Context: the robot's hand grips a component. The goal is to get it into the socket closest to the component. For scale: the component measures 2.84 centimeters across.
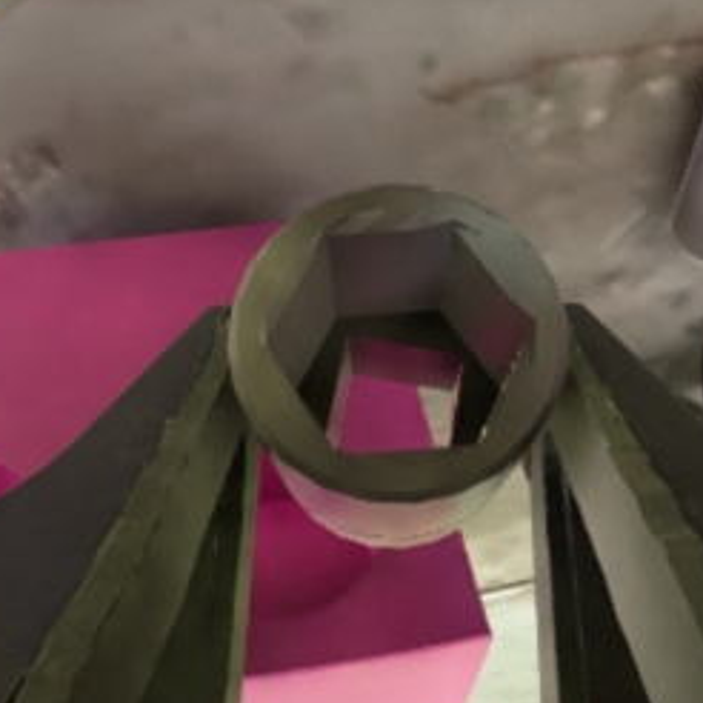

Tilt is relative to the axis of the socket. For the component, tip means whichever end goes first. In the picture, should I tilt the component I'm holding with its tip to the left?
Yes
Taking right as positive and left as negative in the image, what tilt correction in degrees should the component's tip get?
-3°
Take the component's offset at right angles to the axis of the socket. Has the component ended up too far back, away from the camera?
No
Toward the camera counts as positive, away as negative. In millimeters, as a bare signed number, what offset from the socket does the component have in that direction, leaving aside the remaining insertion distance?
1.7
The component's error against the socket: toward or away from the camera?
Toward
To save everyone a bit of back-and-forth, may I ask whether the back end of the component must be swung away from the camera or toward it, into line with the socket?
Away
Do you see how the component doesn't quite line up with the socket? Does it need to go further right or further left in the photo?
It needs to go further left.
